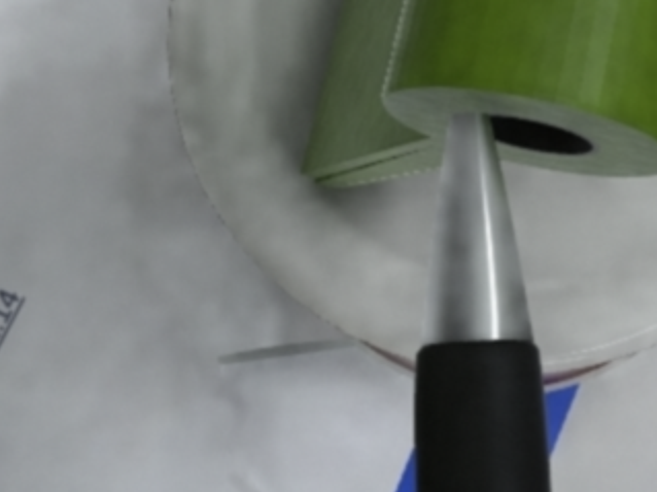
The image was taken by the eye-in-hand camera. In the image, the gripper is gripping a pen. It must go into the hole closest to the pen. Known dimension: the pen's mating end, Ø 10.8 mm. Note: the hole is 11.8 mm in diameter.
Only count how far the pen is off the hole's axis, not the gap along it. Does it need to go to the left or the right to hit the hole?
right
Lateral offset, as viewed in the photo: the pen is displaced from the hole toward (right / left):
Left
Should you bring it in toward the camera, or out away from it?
Out away from it
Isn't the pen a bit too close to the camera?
Yes
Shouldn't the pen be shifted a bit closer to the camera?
No
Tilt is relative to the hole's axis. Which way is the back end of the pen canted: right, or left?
It's canted right.
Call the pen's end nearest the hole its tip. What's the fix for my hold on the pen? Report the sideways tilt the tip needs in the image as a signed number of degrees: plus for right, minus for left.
14°
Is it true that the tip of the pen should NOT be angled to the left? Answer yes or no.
yes
